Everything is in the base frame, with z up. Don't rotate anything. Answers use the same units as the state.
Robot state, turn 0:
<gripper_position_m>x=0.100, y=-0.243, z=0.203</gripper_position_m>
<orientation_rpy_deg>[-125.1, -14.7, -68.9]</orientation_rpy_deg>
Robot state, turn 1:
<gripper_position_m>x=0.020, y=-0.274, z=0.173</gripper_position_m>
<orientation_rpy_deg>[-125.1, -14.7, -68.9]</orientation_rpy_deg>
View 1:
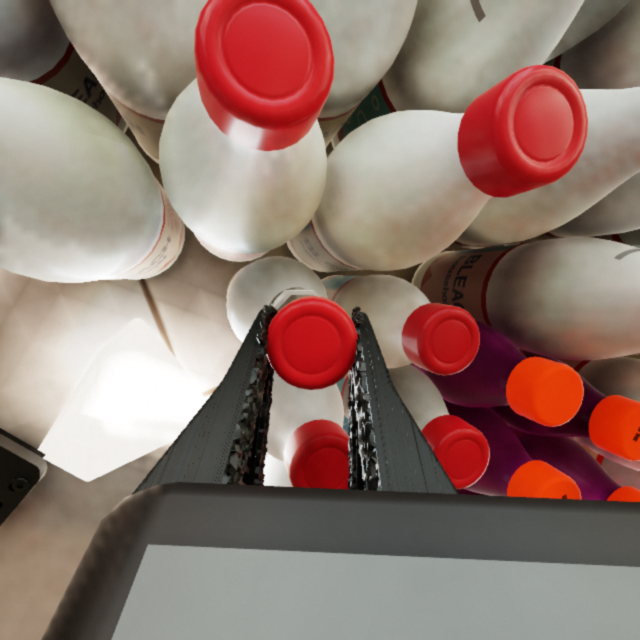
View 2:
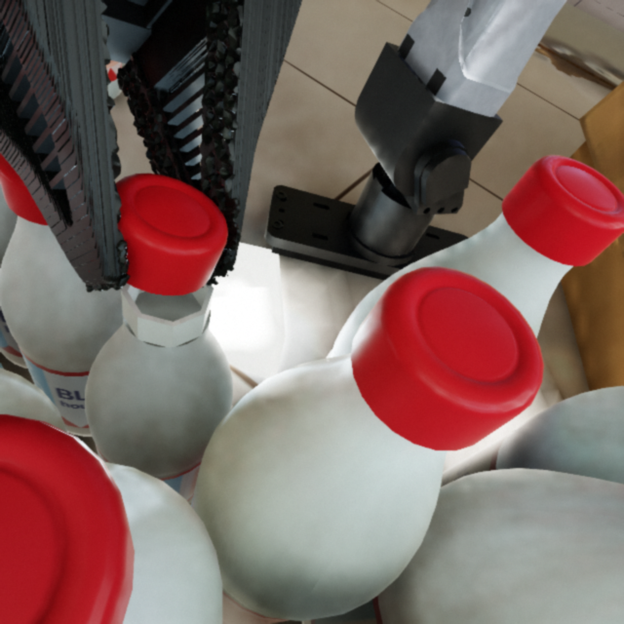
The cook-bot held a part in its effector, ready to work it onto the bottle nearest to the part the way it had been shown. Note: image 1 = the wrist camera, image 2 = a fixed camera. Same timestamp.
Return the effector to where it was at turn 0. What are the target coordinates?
x=0.100, y=-0.243, z=0.203
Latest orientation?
[-125.1, -14.7, -68.9]
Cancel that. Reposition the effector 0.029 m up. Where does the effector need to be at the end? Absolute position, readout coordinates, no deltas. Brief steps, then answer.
Now at x=0.020, y=-0.274, z=0.173
Move by x=0.000, y=0.000, z=0.029
x: 0.020 + 0.000 = 0.020
y: -0.274 + 0.000 = -0.274
z: 0.173 + 0.029 = 0.202
=> x=0.020, y=-0.274, z=0.202
